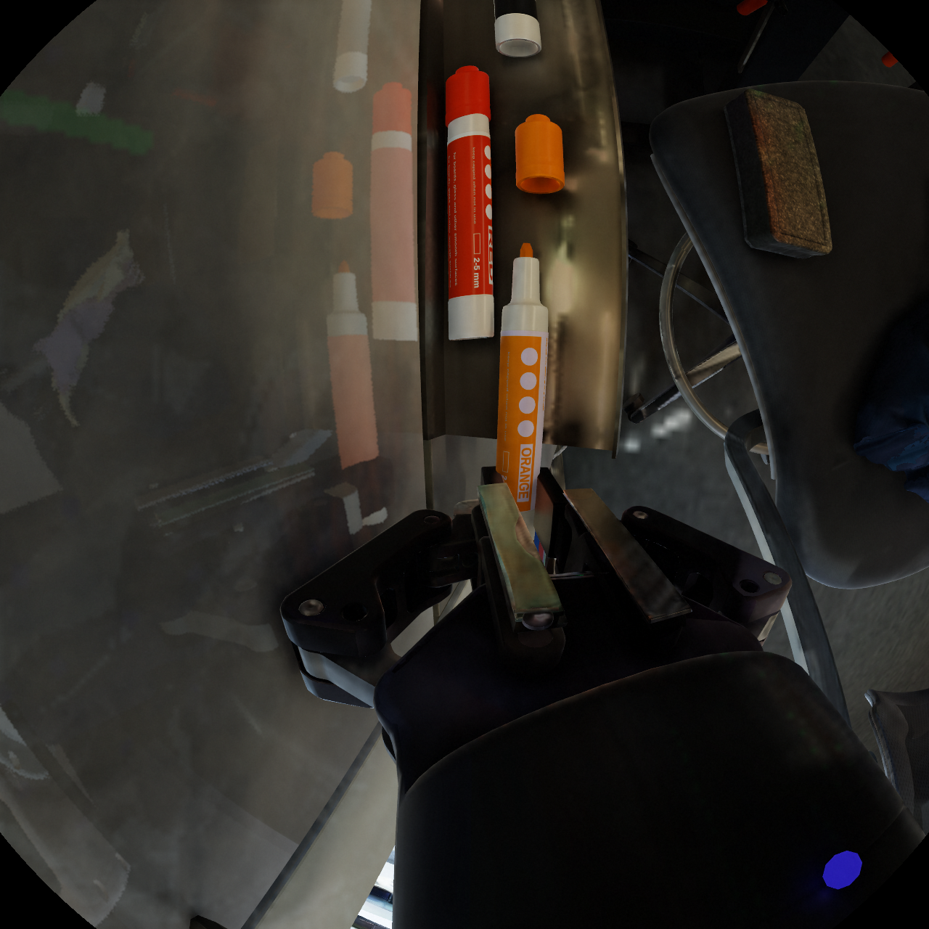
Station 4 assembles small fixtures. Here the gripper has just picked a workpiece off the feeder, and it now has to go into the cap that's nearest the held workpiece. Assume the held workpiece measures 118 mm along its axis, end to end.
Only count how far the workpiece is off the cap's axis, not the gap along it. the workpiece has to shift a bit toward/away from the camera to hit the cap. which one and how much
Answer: toward, 3 mm

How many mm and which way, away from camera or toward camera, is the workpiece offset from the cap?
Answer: 3 mm away from the camera.

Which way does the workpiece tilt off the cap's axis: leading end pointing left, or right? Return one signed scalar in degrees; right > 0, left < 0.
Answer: 1
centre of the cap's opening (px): (540, 185)
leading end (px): (526, 243)
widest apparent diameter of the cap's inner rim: 38 px
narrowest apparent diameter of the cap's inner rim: 15 px
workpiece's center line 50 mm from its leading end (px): (525, 375)
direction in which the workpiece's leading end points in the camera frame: [0.01, -0.97, -0.26]
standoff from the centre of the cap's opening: 23 mm
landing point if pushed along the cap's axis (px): (524, 188)
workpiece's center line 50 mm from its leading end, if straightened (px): (527, 376)
